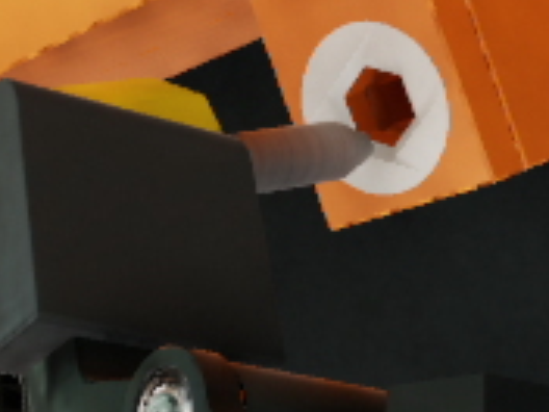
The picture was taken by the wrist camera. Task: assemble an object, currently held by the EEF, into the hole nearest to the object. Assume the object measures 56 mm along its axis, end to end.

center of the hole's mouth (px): (372, 109)
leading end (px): (364, 146)
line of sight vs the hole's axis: 38.0 deg
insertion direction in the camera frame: [0.74, -0.26, 0.62]
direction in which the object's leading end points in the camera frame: [0.79, -0.13, 0.59]
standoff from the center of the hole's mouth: 2 mm
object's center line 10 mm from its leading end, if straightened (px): (290, 172)
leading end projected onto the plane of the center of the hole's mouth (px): (378, 140)
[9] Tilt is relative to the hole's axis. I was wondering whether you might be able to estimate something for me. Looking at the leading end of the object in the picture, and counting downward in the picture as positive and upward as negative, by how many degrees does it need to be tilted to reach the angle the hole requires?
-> -7.6°
